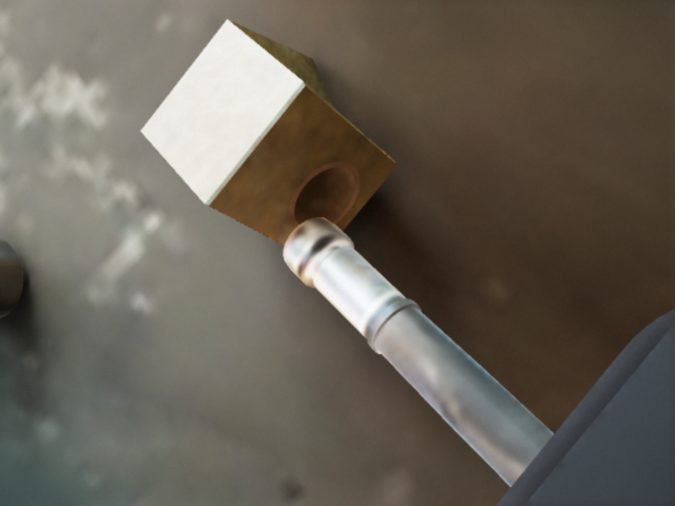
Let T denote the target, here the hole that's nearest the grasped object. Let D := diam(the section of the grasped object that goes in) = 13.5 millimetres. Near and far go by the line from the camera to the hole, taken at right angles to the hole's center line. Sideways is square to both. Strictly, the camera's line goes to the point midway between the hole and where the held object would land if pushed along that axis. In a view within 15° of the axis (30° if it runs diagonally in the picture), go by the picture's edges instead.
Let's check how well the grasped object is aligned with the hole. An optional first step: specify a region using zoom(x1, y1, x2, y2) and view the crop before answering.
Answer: zoom(190, 70, 470, 350)
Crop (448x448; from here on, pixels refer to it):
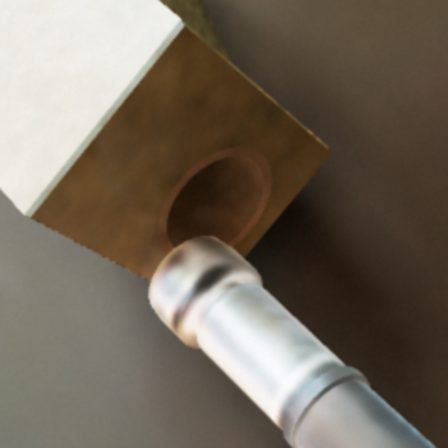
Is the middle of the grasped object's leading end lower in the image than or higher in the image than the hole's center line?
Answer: lower
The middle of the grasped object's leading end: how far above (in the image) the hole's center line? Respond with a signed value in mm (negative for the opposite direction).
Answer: -9.2
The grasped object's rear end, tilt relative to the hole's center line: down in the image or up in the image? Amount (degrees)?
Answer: up, 1 deg
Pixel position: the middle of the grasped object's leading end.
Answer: (184,271)
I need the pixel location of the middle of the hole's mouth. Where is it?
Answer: (216,206)
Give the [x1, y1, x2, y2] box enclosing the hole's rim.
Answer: [166, 155, 264, 255]
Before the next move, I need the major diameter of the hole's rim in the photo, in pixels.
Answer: 118 px
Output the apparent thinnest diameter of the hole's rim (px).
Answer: 74 px
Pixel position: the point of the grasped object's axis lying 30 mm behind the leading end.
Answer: (324,408)
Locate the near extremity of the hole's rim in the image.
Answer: (189,178)
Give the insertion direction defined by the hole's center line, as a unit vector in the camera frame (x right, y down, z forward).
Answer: [-0.58, -0.58, 0.57]
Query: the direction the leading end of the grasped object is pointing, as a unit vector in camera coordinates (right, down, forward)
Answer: [-0.59, -0.56, 0.58]
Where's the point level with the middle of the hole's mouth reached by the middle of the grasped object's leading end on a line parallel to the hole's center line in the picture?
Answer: (179,266)
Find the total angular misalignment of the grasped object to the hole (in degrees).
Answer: 1 deg
